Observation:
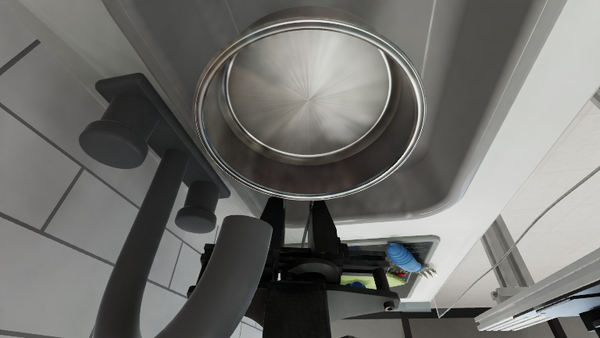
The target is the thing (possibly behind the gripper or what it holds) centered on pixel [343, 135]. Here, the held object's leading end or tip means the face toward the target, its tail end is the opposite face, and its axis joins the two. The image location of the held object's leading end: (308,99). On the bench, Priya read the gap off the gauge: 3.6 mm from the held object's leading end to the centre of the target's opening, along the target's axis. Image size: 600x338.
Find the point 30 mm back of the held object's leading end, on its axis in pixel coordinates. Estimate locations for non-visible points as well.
(308,140)
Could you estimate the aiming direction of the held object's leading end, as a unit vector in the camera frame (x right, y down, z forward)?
[0.01, -0.76, 0.65]
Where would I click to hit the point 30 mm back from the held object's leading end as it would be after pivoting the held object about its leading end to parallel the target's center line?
(308,142)
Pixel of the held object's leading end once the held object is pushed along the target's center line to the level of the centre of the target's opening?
(308,95)
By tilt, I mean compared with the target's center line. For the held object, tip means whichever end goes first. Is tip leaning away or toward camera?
away
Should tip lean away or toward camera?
toward
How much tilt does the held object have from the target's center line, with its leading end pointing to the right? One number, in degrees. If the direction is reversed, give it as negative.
-0.9
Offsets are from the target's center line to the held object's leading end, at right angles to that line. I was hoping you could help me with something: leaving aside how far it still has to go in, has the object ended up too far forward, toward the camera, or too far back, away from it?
forward
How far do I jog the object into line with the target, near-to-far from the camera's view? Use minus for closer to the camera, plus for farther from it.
+31 mm
